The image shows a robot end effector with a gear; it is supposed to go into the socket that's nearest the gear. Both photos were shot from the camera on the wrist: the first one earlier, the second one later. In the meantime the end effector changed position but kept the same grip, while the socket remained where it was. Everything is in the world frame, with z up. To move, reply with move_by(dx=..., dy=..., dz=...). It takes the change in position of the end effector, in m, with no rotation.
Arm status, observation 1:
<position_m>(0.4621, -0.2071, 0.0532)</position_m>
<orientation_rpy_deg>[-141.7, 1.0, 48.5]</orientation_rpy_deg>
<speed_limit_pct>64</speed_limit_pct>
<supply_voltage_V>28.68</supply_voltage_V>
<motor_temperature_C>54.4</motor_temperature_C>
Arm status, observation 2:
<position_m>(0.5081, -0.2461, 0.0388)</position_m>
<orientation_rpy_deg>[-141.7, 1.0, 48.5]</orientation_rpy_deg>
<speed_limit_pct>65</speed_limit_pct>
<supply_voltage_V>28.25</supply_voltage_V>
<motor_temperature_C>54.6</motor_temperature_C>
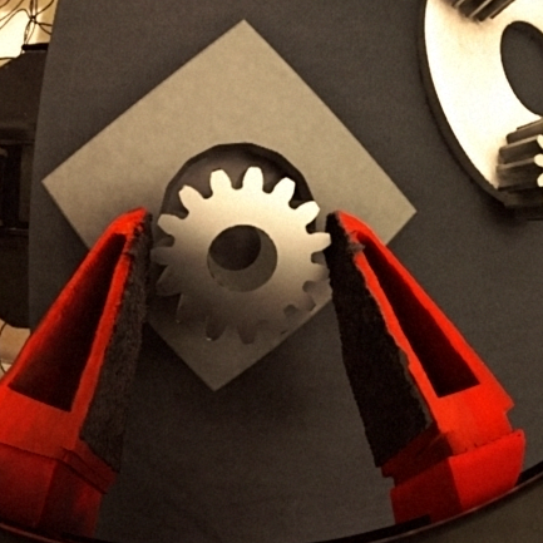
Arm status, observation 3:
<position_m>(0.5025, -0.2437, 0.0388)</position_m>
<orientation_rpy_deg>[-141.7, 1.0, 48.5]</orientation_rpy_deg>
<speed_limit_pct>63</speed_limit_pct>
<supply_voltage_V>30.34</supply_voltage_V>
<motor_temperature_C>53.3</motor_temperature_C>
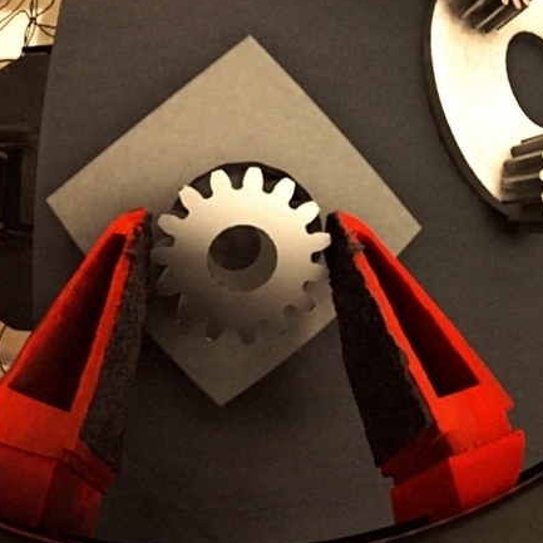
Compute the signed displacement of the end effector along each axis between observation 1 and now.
(0.0404, -0.0366, -0.0144)
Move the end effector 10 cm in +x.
move_by(dx=0.1000, dy=0.0000, dz=0.0000)
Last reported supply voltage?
30.34 V
